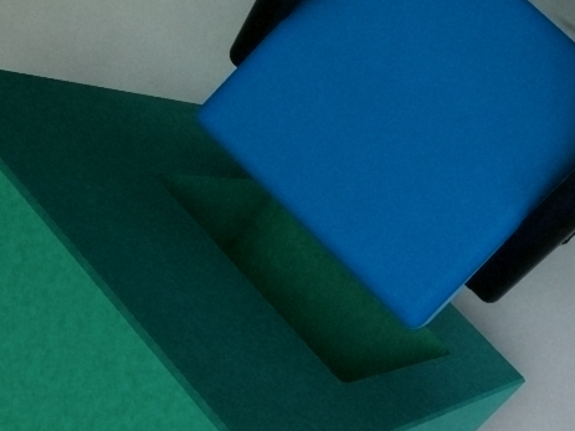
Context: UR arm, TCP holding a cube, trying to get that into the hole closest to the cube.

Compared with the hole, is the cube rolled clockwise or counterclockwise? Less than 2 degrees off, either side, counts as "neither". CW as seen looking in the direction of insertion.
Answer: Counterclockwise
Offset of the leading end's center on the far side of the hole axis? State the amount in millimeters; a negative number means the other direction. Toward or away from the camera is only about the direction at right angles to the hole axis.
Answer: -7.2
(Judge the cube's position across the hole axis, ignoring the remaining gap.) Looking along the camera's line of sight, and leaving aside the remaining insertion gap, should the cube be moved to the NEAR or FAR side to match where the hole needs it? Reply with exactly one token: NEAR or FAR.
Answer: FAR
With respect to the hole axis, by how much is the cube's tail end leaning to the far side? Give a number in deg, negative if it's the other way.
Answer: 16
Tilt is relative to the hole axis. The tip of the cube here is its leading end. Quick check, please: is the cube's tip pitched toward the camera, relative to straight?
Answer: Yes
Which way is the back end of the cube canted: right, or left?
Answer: It's canted right.
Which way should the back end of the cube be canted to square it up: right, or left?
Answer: It should be canted left.
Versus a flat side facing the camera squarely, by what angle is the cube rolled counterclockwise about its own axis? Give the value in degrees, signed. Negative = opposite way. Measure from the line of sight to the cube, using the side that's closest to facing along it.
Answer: -8
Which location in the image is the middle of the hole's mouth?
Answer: [311, 268]
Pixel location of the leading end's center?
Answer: [316, 233]
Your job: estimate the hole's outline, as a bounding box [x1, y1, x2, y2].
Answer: [151, 172, 452, 384]
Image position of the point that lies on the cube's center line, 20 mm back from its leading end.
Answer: [395, 152]
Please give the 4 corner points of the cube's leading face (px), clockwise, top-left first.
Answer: [188, 116], [244, 157], [421, 329], [412, 334]
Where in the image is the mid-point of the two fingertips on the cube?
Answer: [378, 163]
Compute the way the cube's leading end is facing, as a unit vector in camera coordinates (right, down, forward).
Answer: [-0.69, 0.72, 0.09]
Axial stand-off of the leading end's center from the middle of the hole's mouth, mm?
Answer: 8.3 mm
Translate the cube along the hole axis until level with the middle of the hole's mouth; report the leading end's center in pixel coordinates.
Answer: [288, 266]
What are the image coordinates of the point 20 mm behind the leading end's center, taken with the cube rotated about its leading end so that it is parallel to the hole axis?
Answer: [388, 149]
